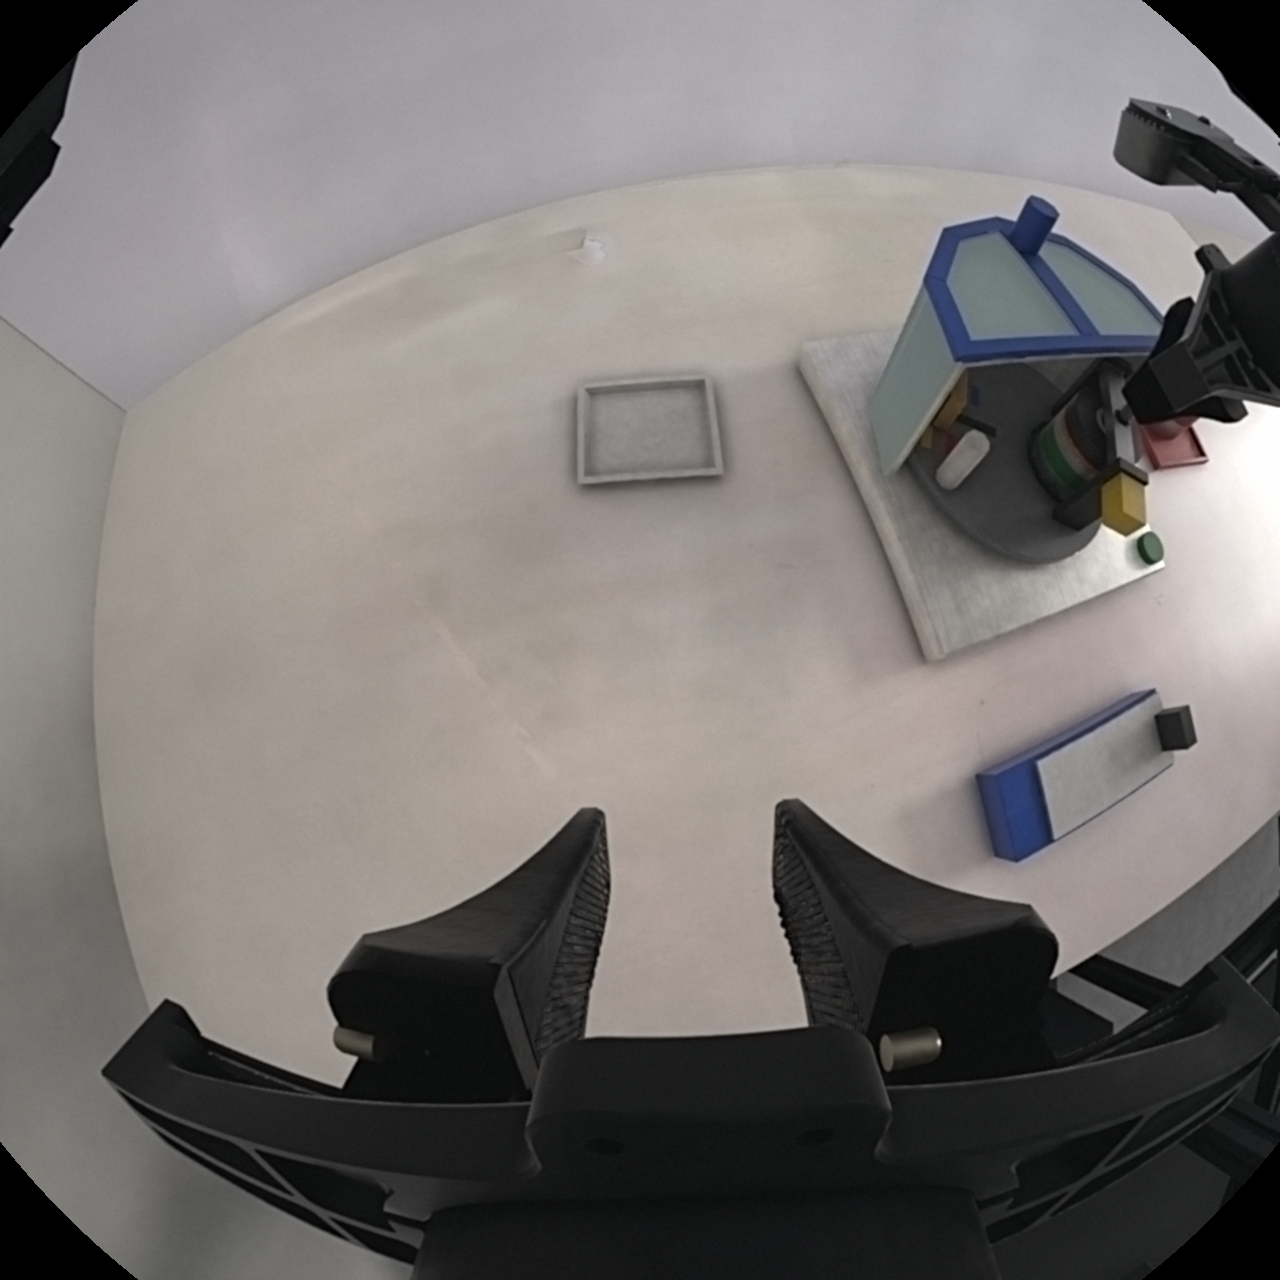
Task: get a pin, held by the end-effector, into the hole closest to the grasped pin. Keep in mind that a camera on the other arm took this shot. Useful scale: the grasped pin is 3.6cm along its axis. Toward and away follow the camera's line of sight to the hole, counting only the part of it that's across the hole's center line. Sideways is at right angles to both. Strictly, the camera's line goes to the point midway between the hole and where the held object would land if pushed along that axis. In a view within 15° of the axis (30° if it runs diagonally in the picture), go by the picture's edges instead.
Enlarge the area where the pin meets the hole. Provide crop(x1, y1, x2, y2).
crop(1080, 360, 1180, 460)
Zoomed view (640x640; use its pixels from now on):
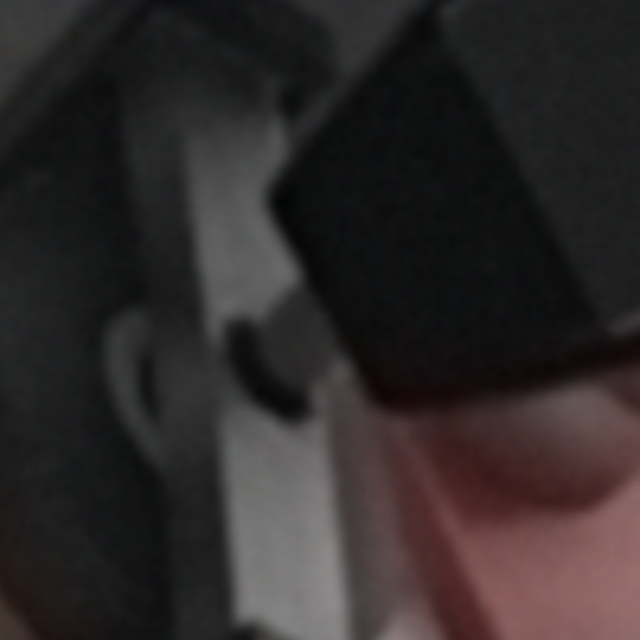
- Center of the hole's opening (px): [266, 370]
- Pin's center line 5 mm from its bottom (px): [313, 331]
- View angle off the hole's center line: 56.3 deg
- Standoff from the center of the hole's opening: 2 mm
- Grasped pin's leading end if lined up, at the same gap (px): [281, 356]
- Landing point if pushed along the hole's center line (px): [268, 372]
